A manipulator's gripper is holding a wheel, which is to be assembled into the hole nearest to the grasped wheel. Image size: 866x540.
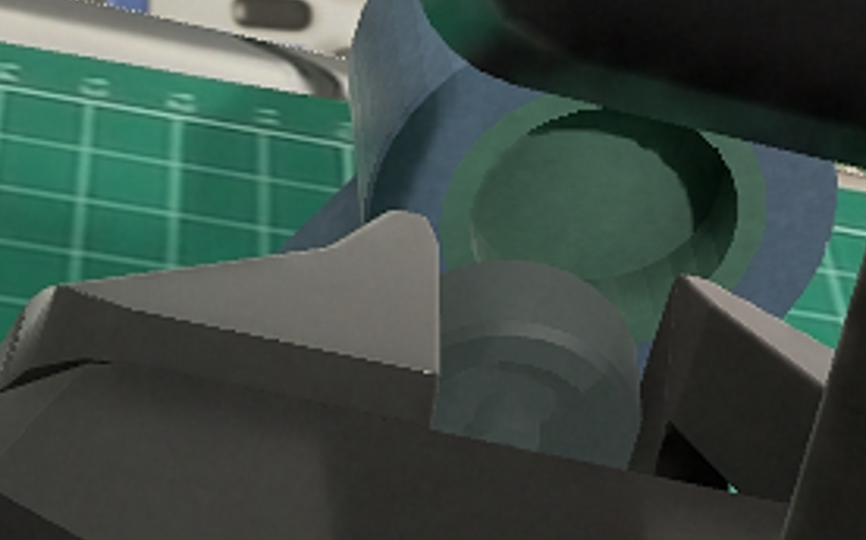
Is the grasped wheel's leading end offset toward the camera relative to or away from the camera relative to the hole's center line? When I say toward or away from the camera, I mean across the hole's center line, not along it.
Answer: Toward
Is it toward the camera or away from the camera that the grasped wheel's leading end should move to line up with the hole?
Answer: Away
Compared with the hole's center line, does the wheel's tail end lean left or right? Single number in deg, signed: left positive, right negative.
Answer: 5
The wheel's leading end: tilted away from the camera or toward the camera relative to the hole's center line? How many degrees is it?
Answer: Away, 8°
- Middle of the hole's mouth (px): [605, 221]
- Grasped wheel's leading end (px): [507, 368]
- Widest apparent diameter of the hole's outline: 270 px
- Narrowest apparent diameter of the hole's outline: 217 px
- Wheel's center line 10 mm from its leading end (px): [506, 436]
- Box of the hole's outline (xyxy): [471, 107, 737, 327]
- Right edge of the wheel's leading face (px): [637, 349]
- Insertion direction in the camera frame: [-0.19, -0.61, 0.77]
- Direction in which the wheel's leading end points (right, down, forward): [-0.09, -0.51, 0.85]
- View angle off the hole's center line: 36°
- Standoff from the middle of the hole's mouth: 0.021 m
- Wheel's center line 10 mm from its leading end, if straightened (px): [521, 447]
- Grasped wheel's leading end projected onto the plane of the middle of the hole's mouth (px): [482, 218]
